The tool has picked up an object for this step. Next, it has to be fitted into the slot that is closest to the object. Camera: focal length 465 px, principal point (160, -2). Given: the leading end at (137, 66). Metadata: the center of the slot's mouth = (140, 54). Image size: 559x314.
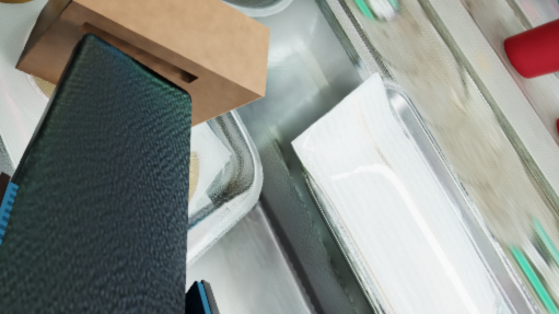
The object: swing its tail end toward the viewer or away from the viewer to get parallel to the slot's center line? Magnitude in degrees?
away, 25°
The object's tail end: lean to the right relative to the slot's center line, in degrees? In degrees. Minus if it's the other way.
1
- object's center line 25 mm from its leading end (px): (130, 94)
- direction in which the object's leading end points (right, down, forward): [0.10, -0.47, 0.88]
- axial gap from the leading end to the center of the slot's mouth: 0.009 m
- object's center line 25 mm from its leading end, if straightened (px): (126, 105)
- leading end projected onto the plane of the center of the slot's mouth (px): (140, 54)
